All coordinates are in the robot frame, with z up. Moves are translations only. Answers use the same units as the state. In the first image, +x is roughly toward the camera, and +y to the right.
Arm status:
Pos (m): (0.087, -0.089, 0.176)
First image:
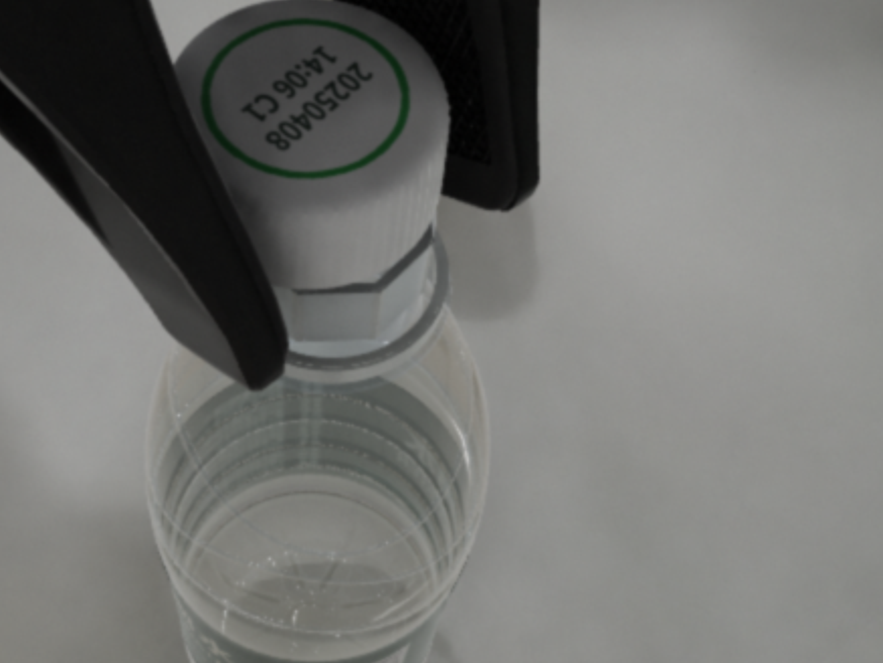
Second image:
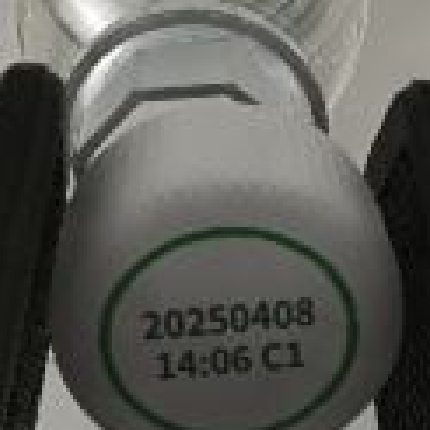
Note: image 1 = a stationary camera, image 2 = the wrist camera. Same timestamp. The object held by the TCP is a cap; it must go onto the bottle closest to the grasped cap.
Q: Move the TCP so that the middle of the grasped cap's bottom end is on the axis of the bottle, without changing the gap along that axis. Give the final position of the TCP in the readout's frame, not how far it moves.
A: (0.087, -0.086, 0.176)
